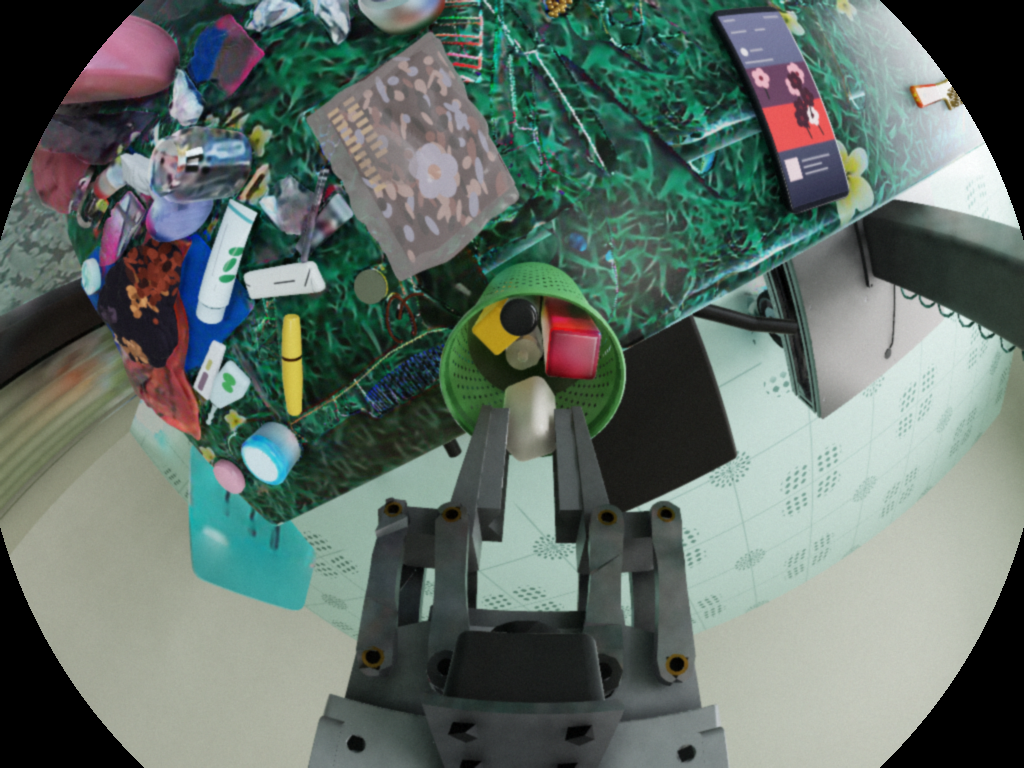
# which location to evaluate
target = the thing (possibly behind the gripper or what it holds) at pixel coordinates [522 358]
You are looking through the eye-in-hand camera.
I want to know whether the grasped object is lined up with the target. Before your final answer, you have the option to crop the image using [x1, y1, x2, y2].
[480, 320, 610, 450]
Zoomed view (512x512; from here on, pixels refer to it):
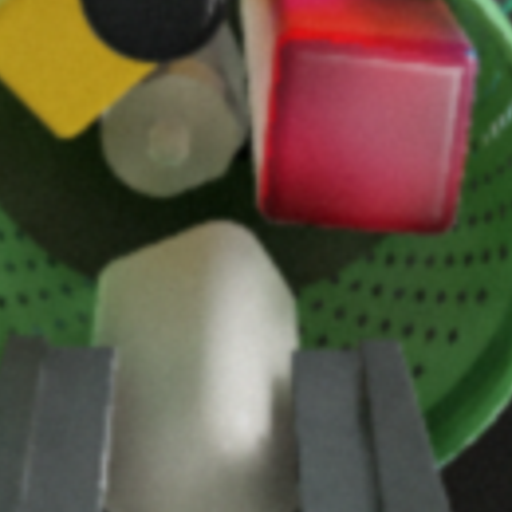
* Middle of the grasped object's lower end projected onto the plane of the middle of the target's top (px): (199, 176)
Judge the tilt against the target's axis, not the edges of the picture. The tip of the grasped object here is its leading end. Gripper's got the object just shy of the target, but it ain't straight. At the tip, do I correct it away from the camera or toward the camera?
Away
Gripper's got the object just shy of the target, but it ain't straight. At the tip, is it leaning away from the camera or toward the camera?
Toward
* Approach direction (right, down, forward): [0.05, -0.46, 0.89]
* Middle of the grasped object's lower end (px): (197, 296)
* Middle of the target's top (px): (168, 152)
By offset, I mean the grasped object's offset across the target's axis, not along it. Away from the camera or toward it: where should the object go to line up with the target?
Toward it
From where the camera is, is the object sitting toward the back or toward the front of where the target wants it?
back
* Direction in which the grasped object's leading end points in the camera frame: [0.04, -0.64, 0.77]
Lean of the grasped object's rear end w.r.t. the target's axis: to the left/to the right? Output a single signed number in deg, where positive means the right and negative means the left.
+1
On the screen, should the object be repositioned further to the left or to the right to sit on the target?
It should be repositioned further to the left.
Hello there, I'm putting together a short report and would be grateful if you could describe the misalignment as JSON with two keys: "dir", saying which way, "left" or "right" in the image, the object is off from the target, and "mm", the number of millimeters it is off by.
{"dir": "right", "mm": 4.7}
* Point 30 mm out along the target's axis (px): (162, 243)
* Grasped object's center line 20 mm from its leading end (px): (196, 410)
